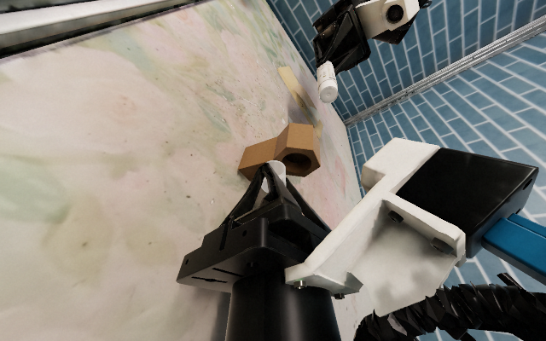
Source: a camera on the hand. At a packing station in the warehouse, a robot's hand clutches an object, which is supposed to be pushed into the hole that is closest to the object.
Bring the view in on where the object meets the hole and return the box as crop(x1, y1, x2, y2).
crop(220, 100, 350, 230)
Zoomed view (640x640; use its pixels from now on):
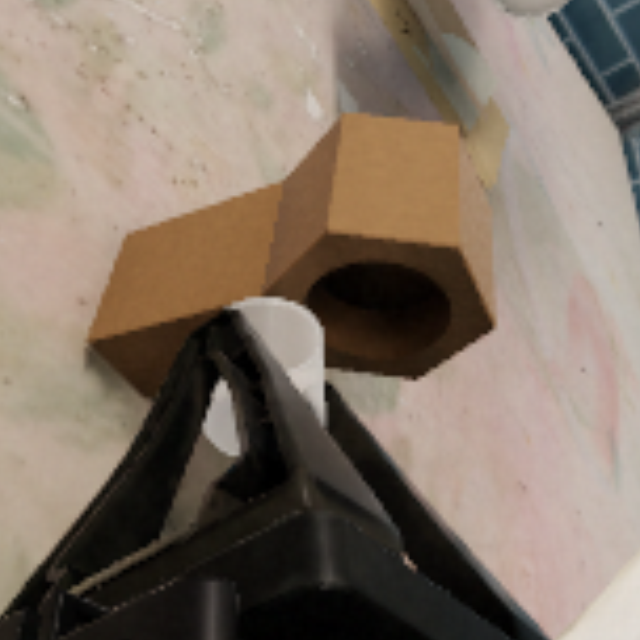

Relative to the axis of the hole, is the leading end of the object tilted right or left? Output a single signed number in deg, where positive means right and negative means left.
-7

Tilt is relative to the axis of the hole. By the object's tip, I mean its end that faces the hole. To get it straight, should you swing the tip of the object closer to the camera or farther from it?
closer

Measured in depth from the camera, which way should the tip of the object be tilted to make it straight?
Toward the camera

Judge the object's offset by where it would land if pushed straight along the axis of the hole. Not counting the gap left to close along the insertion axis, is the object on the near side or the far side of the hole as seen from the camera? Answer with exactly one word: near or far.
far

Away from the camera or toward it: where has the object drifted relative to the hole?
Away from it

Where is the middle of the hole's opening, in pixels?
(376, 313)

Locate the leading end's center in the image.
(265, 338)

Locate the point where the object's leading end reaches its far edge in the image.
(263, 376)

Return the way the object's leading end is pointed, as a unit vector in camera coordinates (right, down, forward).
[0.02, -0.72, 0.70]

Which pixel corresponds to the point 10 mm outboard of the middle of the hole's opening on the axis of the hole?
(373, 349)

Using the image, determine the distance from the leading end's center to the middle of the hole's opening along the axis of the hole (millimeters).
2.2 mm

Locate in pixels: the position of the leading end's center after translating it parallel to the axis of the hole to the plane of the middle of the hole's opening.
(267, 331)
